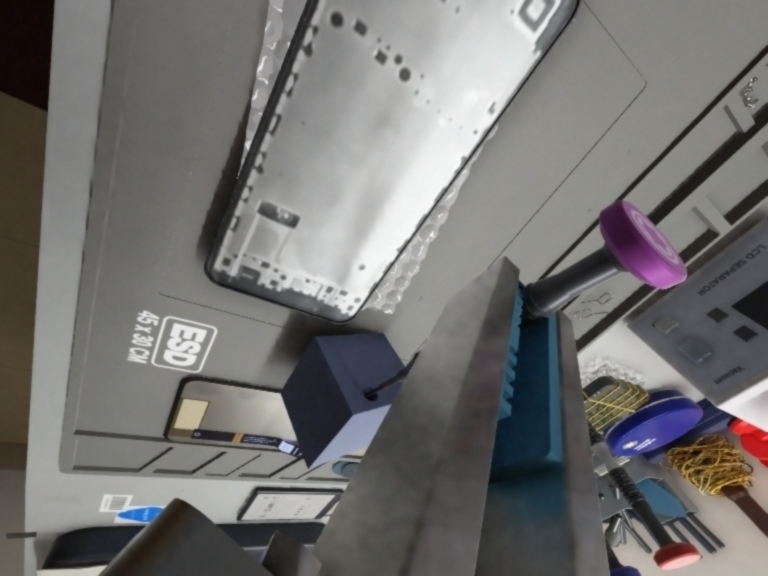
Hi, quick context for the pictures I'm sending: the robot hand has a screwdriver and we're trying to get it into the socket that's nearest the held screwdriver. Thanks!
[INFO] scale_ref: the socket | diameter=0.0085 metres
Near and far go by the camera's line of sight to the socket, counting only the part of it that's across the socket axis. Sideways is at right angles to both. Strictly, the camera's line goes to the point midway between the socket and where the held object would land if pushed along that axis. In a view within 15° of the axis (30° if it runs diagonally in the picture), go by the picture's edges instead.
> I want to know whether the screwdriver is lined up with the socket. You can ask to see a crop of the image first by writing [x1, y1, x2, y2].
[320, 320, 420, 420]
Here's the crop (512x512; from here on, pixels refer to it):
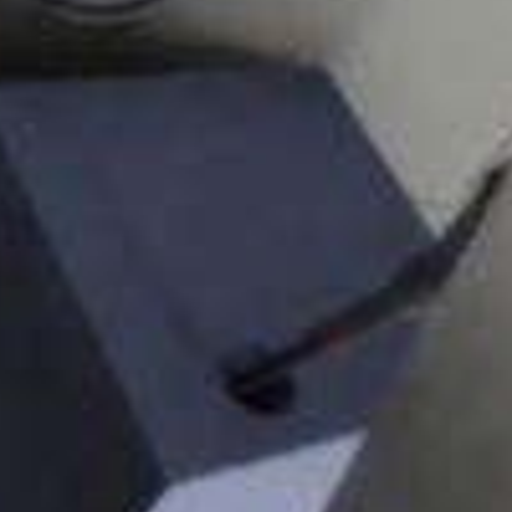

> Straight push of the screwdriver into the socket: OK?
No. Tilt the screwdriver's tail end 11° left and 17° away from the camera, pivoting on its leading end. Move the screwdriver 4 mm away from the camera. Then slide it straight in.

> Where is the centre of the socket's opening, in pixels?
[256, 376]

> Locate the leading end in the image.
[229, 390]

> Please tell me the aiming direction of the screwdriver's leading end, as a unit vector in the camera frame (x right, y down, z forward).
[-0.51, 0.50, 0.70]

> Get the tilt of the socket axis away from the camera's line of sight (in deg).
47

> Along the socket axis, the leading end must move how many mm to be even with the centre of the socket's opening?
0 mm

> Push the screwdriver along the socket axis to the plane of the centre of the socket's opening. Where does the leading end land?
[228, 391]

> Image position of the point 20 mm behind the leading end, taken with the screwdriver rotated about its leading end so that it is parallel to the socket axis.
[341, 254]

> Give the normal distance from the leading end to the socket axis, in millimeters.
4
